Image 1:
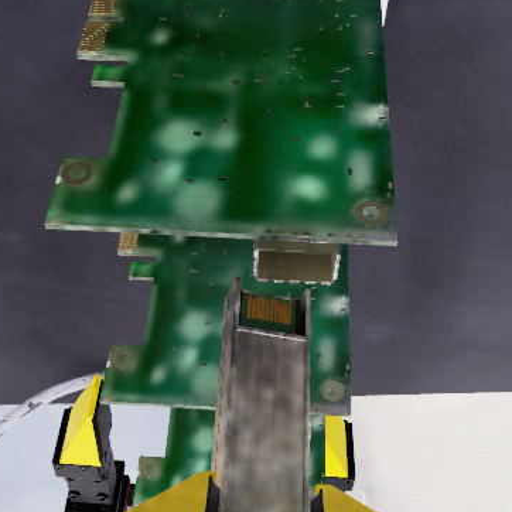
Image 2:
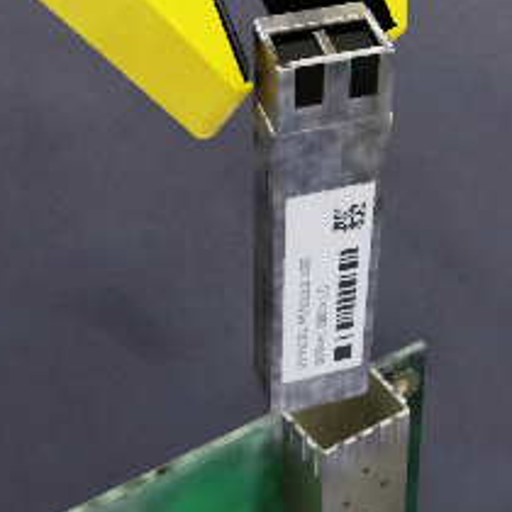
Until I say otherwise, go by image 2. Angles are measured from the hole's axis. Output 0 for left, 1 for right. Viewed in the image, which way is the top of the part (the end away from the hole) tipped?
1
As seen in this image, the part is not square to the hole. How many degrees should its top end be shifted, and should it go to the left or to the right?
2 degrees, to the left
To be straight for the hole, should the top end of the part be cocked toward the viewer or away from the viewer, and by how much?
Away from the viewer, 3°
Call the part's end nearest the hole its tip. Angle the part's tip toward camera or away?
toward
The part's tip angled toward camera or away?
away
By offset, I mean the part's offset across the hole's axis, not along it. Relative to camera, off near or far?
Near
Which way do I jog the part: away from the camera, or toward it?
away
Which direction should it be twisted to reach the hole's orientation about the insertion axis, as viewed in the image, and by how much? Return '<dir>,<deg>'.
counterclockwise,15
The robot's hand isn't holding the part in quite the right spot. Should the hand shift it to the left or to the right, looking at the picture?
It should shift it to the right.
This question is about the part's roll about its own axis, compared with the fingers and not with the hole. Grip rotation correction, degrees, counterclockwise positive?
+14°
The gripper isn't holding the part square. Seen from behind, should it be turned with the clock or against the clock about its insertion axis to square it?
It should be turned against the clock.
